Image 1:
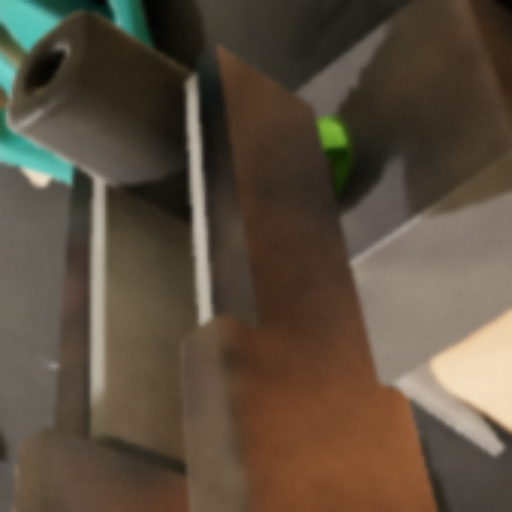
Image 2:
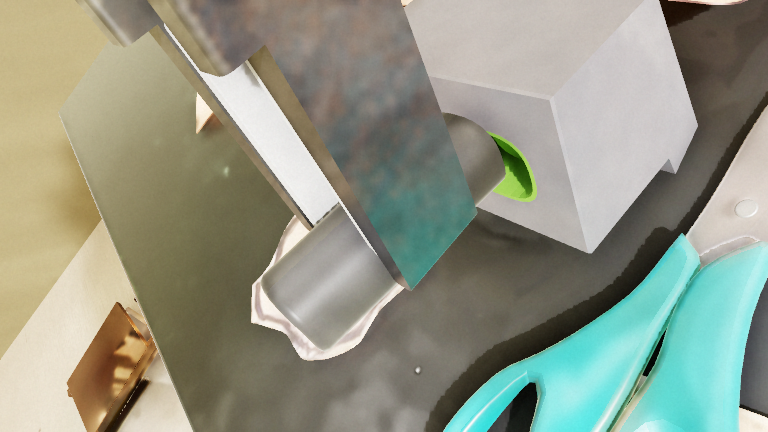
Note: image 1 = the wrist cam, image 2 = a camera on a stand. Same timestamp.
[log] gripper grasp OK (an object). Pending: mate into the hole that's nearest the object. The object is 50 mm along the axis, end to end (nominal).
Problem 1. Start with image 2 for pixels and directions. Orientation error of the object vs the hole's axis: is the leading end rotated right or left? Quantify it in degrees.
1° right

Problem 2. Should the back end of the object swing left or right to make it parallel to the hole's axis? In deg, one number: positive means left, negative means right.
-1

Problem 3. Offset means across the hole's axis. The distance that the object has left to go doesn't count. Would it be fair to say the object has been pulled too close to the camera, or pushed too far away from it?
pulled

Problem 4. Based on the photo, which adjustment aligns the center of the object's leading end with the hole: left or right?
Right

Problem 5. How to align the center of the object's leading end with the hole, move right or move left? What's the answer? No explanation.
Right
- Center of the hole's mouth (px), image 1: [301, 178]
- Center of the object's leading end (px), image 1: [292, 208]
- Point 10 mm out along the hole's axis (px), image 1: [259, 152]
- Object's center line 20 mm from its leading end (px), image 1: [200, 155]
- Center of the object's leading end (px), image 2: [469, 145]
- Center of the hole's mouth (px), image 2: [492, 164]
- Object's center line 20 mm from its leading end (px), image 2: [402, 210]
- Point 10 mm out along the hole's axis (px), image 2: [463, 195]
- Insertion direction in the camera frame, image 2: [0.68, -0.68, 0.28]
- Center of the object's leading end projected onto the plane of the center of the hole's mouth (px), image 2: [481, 133]
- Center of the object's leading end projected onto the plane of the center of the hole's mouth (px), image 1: [308, 218]

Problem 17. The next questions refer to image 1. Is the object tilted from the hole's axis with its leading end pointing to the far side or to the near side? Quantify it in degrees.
2° to the far side

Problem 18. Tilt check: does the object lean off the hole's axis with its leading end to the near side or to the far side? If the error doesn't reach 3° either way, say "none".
none
